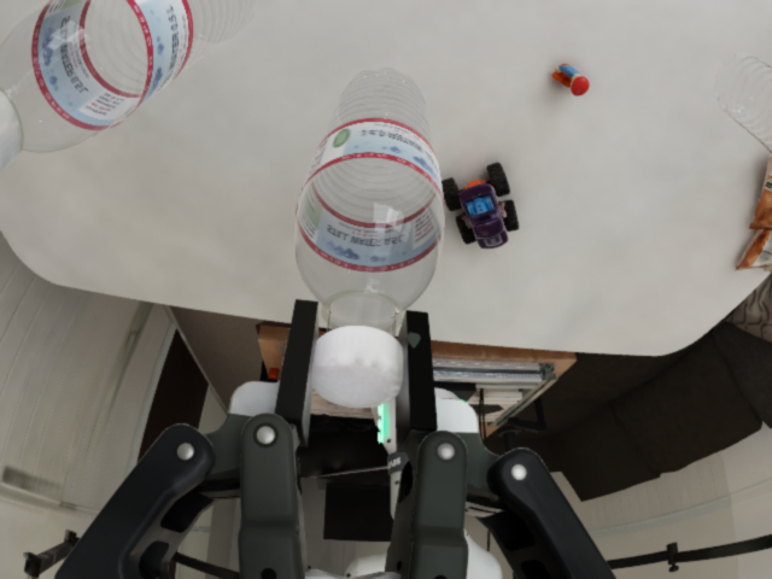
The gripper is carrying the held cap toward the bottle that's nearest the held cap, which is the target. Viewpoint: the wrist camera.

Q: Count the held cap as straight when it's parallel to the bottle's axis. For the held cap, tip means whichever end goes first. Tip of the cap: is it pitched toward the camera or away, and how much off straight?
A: Away, 10°
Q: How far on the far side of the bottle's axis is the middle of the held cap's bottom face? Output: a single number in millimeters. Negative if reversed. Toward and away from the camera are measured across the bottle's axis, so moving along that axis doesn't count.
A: -1.5
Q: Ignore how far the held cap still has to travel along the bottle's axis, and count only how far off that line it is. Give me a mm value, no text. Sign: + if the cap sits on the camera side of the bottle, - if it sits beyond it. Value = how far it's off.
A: 1.5
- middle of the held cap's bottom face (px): [358, 355]
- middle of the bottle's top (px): [360, 341]
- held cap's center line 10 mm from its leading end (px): [357, 382]
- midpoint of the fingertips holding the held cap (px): [360, 327]
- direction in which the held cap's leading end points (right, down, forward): [-0.01, -0.67, 0.75]
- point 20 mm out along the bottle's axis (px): [356, 399]
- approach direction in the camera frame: [0.02, -0.78, 0.62]
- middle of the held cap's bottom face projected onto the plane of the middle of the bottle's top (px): [359, 339]
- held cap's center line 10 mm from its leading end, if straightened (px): [356, 384]
